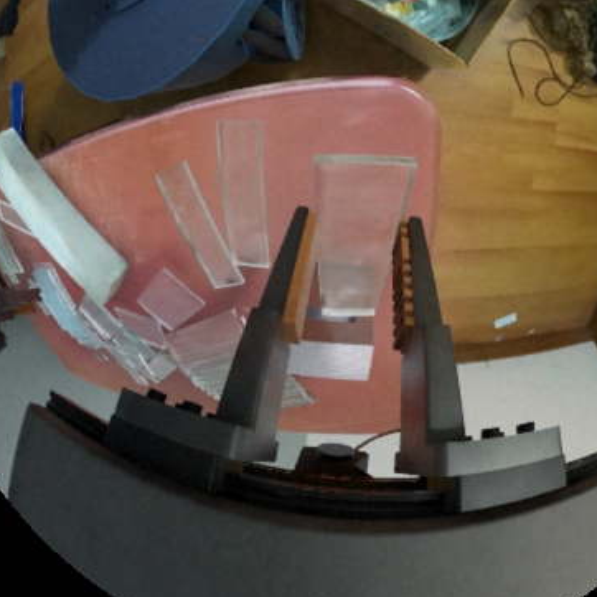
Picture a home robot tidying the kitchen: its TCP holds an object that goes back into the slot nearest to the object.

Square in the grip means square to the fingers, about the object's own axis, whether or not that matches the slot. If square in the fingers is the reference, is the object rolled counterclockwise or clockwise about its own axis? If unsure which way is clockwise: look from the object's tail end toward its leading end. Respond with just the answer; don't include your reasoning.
Counterclockwise
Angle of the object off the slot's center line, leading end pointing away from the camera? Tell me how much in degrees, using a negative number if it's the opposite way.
+21
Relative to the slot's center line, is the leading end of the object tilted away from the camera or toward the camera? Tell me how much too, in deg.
Away, 21°
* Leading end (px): (348, 312)
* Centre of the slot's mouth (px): (325, 314)
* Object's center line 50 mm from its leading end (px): (353, 256)
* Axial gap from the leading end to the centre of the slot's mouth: 3.2 mm
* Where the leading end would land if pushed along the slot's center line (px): (347, 316)
